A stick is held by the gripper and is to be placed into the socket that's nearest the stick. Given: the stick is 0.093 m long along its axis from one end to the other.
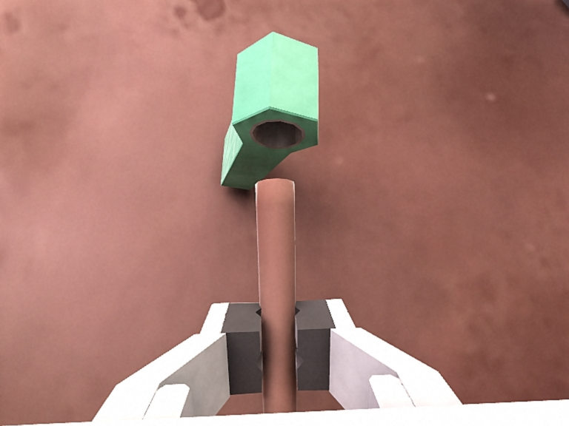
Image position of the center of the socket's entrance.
x=277, y=135
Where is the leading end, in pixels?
x=274, y=184
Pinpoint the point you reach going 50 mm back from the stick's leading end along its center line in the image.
x=280, y=362
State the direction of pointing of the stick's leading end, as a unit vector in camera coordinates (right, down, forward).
[-0.03, -0.98, 0.17]
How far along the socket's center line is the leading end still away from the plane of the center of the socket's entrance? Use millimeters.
20.4 mm
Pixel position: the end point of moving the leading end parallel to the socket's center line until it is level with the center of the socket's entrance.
x=277, y=123
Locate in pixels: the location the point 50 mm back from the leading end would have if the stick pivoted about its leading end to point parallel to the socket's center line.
x=267, y=366
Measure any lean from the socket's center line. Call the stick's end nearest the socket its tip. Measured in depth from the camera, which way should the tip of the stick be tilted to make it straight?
Away from the camera
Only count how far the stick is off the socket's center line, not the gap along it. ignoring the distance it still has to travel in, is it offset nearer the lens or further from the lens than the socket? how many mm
nearer the lens, 7.5 mm
